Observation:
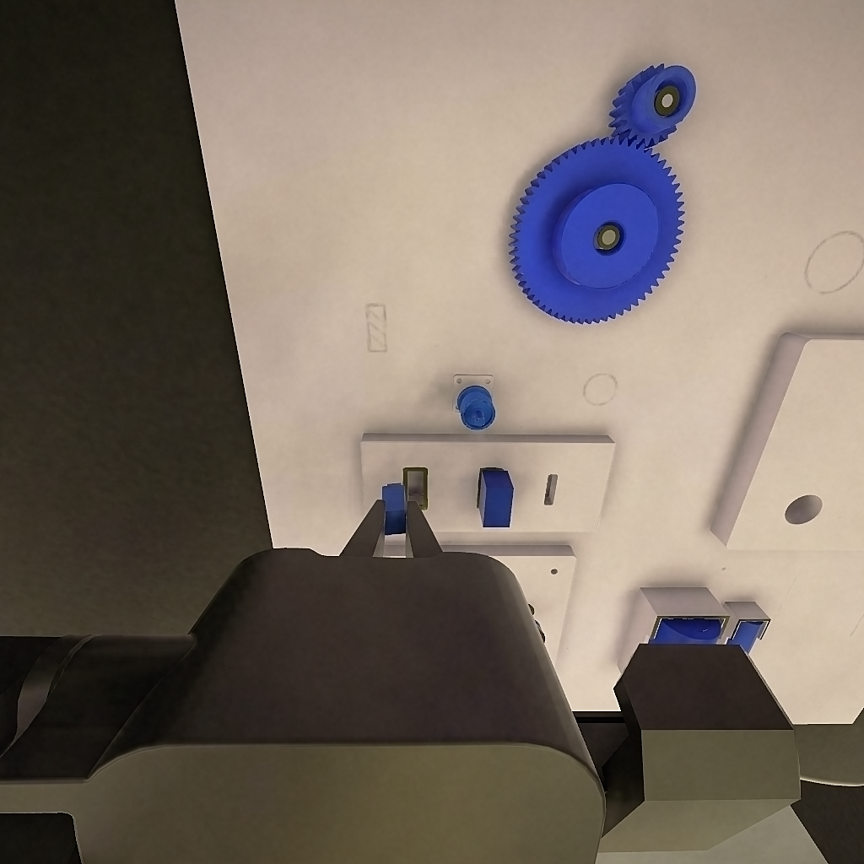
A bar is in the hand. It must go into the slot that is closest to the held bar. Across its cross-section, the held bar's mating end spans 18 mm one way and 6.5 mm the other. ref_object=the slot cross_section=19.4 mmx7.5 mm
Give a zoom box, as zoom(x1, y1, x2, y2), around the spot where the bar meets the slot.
zoom(340, 460, 470, 590)
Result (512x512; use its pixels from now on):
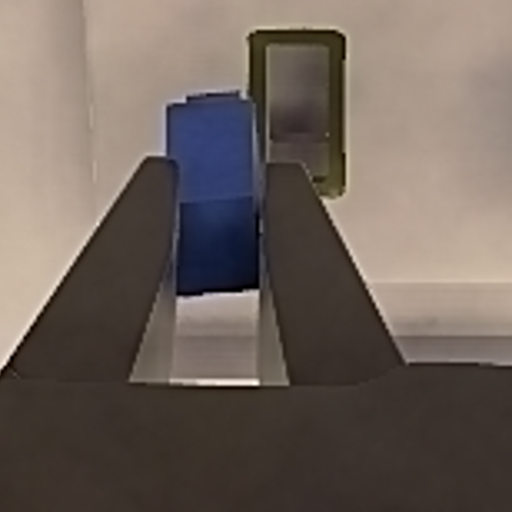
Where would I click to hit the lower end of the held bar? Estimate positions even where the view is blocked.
[221, 167]
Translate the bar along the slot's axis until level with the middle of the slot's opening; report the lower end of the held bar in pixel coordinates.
[225, 126]
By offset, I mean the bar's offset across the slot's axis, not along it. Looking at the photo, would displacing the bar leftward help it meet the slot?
No
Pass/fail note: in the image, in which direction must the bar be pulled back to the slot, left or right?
Right
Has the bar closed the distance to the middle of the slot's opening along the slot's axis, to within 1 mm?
No
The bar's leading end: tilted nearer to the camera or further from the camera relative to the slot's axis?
Further
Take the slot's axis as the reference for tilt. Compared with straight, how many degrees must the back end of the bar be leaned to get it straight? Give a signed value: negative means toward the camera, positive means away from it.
+17°
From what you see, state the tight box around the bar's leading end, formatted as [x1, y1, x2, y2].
[186, 89, 256, 245]
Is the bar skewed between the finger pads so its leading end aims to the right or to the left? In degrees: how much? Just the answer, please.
0°
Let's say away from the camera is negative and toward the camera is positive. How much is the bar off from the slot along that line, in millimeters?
-2.3 mm
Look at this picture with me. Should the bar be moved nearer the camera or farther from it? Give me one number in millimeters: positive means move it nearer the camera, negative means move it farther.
+2.3 mm
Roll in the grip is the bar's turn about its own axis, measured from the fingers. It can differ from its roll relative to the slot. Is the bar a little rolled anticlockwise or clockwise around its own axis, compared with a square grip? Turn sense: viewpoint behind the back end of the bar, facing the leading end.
Anticlockwise
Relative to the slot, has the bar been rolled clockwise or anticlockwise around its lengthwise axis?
Anticlockwise
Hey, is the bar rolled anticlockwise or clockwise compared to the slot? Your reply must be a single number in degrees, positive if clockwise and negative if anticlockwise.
-6
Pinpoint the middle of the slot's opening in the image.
[297, 114]
